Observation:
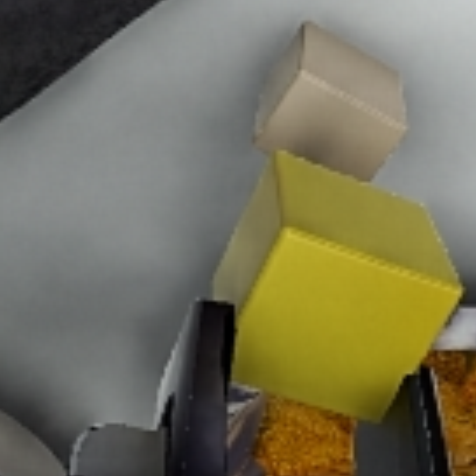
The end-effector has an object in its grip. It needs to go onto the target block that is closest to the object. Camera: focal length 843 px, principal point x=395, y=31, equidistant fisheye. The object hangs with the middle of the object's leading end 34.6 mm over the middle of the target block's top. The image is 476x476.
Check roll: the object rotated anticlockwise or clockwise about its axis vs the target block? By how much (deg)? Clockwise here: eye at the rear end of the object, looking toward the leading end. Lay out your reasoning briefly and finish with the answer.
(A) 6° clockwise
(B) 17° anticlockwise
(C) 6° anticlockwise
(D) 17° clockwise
Across its leading end, its midline runs from x=241, y=215 to x=391, y=269
Matched to the target block, that would run from x=244, y=208 to x=387, y=275
So it's rolled about 6° anticlockwise
Final answer: C

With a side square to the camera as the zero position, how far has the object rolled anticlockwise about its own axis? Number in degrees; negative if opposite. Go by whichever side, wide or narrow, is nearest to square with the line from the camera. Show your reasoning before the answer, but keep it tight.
Across its leading end, its midline runs from x=241, y=215 to x=391, y=269
Square to the camera, that would run from x=236, y=252 to x=399, y=233
So it's rolled about 30° clockwise
Final answer: -30

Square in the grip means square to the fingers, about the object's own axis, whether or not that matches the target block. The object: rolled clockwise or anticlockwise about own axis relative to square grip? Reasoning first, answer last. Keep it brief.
Across its leading end, its midline runs from x=241, y=215 to x=391, y=269
Square in the fingers, that would run from x=239, y=220 to x=394, y=264
So it's rolled about 4° clockwise
Final answer: clockwise

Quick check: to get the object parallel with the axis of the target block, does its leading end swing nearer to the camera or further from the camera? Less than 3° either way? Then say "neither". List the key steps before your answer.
Leading end at x=318, y=243
20 mm back along its center line: x=326, y=305
If it were straight, that would be at x=311, y=316
The difference has a component of 12.0 px nearer to the camera
At about 4.64 px/mm, that's 12.0 / 4.64 = 2.6 mm
Its rear end leans asin(2.6 / 20) = 7° that way, so its leading end points further from the camera
Final answer: nearer

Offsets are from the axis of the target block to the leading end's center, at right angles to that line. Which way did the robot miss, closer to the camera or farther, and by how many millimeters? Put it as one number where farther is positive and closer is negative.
+2.2 mm

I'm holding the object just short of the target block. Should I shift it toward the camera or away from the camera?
I should shift it toward the camera.

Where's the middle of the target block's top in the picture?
x=328, y=139

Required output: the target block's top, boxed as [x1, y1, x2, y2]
[249, 68, 410, 203]

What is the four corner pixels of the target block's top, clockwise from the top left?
x=299, y=68, x=410, y=130, x=356, y=203, x=249, y=146

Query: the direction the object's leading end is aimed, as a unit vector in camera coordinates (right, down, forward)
[-0.14, -0.26, 0.95]

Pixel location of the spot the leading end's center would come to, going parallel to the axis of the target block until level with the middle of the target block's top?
x=327, y=148

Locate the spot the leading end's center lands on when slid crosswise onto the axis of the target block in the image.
x=319, y=233
